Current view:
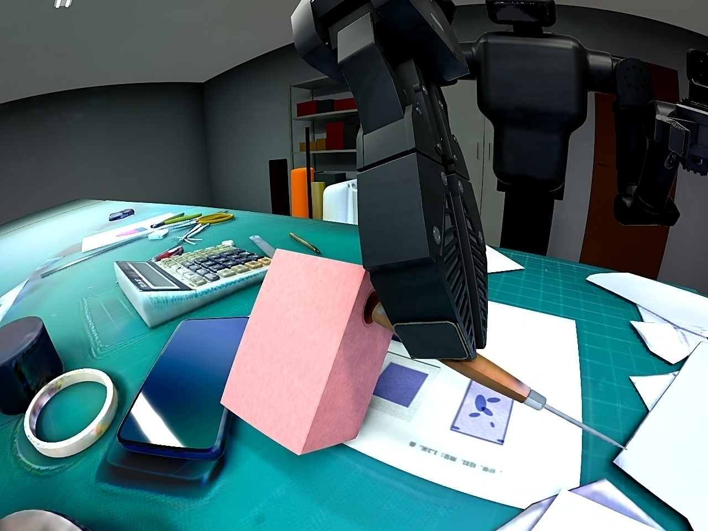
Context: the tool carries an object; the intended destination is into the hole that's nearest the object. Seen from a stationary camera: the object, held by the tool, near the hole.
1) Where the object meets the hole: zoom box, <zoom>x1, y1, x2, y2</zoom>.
<zoom>340, 260, 440, 360</zoom>
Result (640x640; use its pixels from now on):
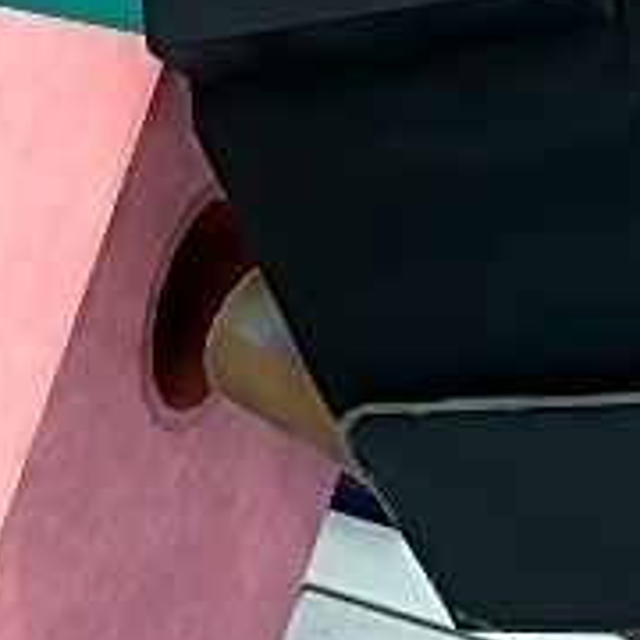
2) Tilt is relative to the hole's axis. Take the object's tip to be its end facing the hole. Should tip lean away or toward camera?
toward
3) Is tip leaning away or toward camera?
away
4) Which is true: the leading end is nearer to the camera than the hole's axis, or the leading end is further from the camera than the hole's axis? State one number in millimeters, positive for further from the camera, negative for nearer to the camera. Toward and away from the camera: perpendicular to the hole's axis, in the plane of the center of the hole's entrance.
-0.6
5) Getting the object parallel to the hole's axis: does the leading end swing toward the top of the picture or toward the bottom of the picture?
down
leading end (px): (243, 319)
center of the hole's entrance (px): (207, 304)
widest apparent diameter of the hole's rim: 226 px
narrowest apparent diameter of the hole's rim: 92 px
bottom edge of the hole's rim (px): (177, 413)
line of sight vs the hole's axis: 66 degrees
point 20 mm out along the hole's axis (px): (459, 368)
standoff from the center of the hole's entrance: 3.4 mm
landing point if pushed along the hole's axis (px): (202, 308)
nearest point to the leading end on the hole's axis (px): (248, 314)
